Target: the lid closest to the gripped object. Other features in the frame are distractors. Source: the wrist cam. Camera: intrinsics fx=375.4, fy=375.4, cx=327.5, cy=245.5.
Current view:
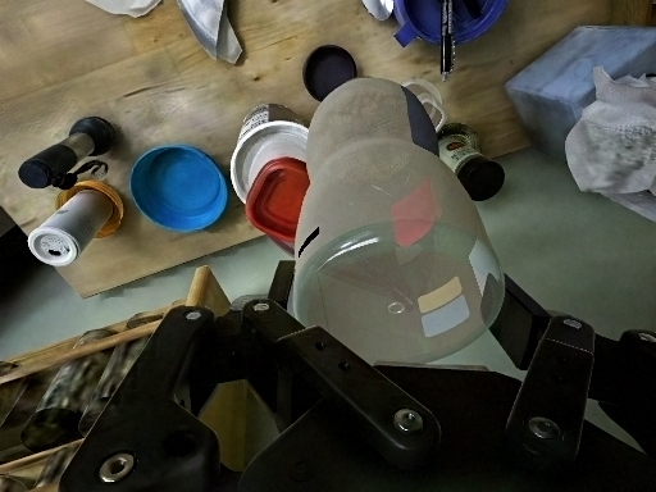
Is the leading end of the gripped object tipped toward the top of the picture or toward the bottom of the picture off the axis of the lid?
up
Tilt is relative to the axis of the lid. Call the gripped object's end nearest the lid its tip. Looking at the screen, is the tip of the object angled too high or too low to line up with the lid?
Too high
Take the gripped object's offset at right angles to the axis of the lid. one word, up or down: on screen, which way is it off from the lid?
down
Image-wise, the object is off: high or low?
Low
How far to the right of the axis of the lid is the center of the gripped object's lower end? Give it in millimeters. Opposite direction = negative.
-2.3
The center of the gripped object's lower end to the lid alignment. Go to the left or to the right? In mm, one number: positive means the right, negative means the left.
2.3
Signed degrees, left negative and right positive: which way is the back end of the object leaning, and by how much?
-8°
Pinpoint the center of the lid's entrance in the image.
(330, 75)
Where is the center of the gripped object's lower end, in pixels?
(363, 115)
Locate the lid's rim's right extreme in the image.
(355, 75)
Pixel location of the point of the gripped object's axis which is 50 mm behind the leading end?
(368, 146)
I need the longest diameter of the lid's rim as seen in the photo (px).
55 px
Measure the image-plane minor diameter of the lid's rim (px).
49 px
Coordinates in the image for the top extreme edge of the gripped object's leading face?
(366, 76)
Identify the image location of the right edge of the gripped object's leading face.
(401, 116)
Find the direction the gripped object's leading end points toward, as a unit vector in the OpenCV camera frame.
[0.01, -0.67, 0.74]
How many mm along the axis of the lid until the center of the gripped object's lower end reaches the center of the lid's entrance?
Can't tell exactly from nearly end-on: roughly 179 to 229 mm. A side view would help.
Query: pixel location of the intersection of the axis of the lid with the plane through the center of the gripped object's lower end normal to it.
(367, 107)
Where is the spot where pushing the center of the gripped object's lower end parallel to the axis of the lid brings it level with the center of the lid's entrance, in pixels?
(328, 80)
